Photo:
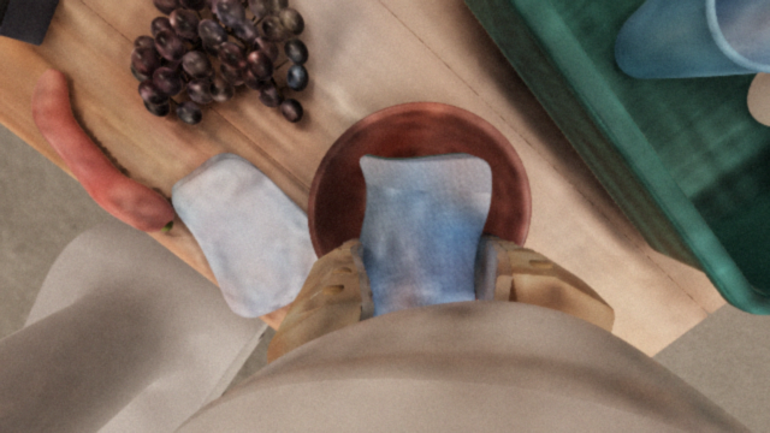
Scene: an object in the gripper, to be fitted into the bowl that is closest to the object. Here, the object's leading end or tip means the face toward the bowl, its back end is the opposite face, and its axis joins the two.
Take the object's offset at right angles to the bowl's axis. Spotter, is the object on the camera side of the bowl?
No
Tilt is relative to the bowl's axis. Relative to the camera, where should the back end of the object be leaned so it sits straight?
Toward the camera
